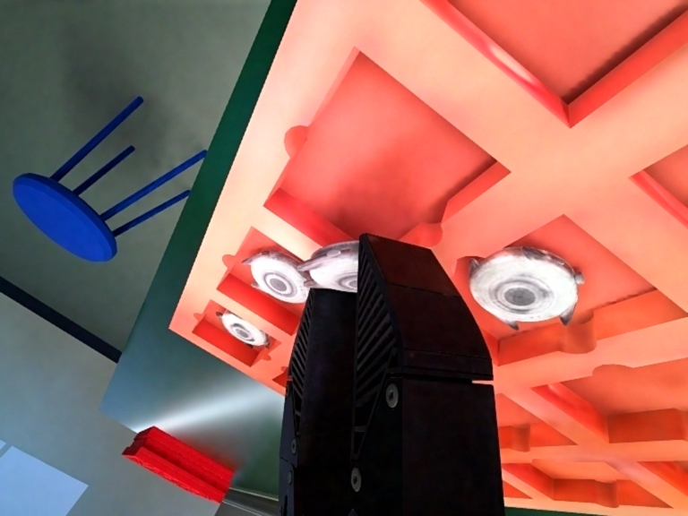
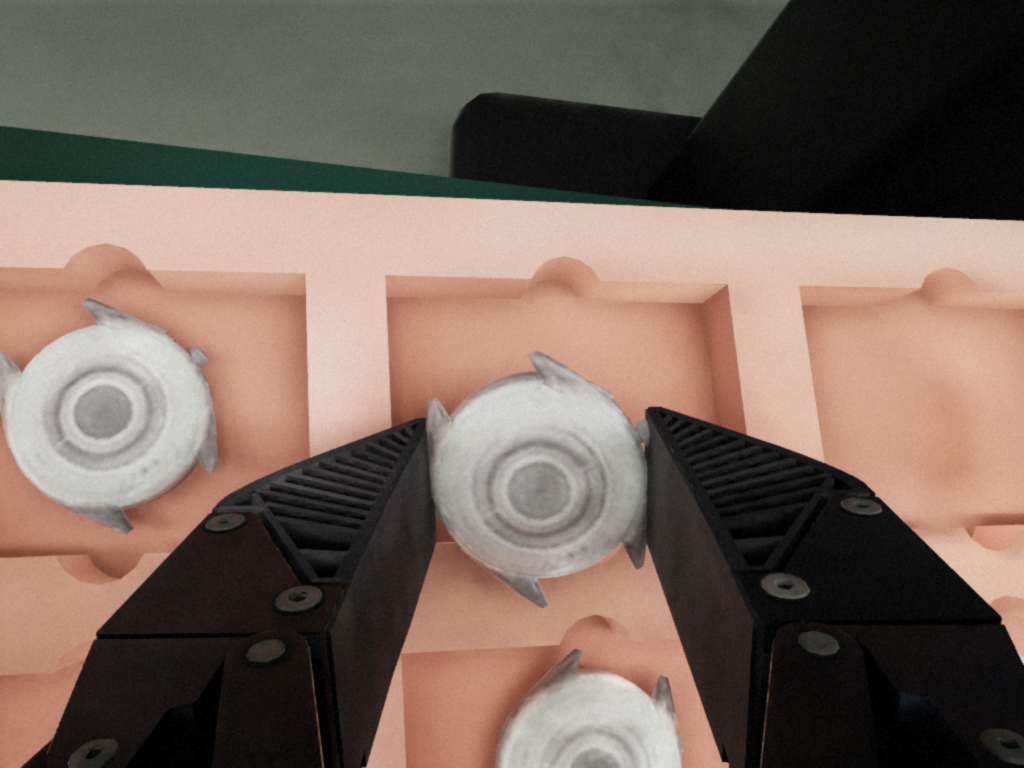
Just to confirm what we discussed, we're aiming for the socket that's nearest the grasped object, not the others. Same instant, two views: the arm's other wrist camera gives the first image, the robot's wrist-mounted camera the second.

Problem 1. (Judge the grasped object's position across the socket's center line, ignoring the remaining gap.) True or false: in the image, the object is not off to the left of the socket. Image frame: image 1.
True
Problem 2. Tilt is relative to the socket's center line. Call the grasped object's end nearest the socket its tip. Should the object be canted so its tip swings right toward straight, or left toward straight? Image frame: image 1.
Right
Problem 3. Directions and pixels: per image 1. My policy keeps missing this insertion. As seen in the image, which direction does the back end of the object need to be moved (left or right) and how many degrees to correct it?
Left, 25 degrees
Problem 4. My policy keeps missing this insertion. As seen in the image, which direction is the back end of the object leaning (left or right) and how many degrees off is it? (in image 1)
Right, 25 degrees
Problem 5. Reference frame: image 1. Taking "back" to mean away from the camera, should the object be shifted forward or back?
forward
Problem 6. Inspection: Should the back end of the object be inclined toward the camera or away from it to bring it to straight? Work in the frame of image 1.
The back end should be inclined 17° toward the camera.
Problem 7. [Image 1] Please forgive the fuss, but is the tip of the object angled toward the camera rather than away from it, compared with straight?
Yes
